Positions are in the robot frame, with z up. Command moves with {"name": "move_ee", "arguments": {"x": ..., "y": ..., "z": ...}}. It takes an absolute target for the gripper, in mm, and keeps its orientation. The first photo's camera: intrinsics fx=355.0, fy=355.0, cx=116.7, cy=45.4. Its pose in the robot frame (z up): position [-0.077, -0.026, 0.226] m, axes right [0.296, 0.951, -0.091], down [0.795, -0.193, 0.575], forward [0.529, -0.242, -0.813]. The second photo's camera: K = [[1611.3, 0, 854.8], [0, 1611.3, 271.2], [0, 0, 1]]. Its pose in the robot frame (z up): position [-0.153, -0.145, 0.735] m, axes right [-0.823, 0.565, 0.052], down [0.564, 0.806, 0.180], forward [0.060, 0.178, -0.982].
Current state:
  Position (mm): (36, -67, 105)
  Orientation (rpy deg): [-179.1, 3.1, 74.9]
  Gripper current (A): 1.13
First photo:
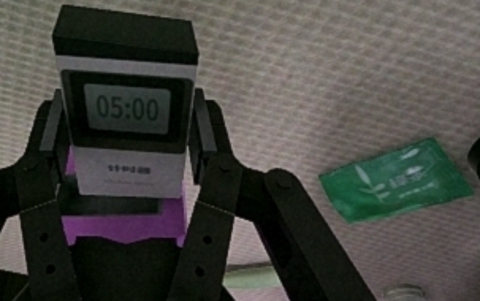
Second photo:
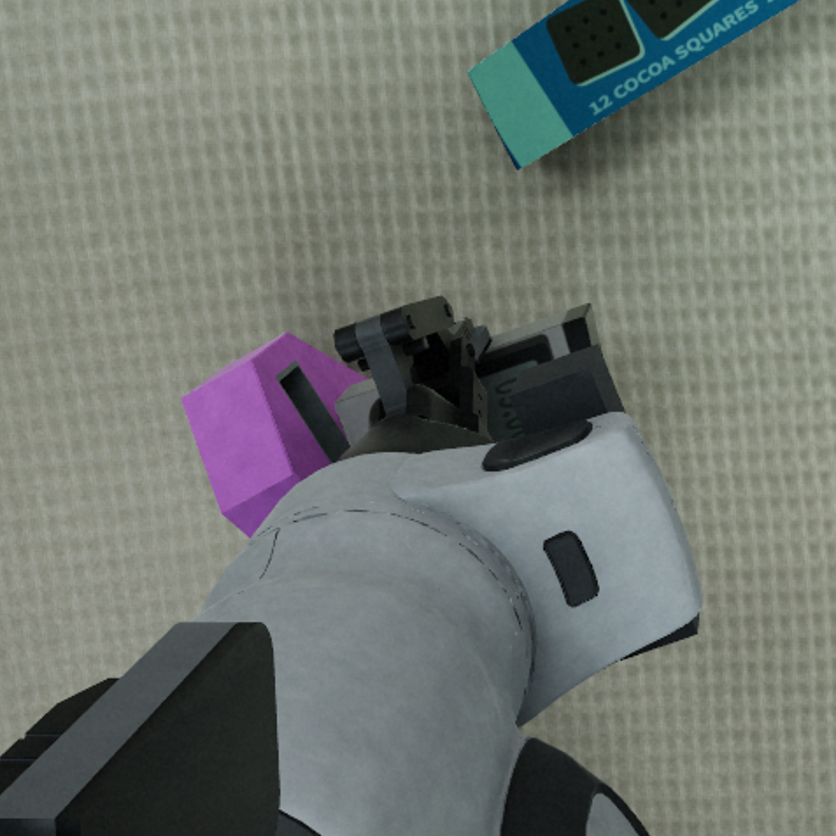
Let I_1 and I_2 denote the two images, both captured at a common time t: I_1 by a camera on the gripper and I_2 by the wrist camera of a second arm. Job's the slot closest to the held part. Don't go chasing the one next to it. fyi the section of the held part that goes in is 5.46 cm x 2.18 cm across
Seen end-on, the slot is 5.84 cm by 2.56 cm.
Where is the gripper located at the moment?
(36, -67, 105)
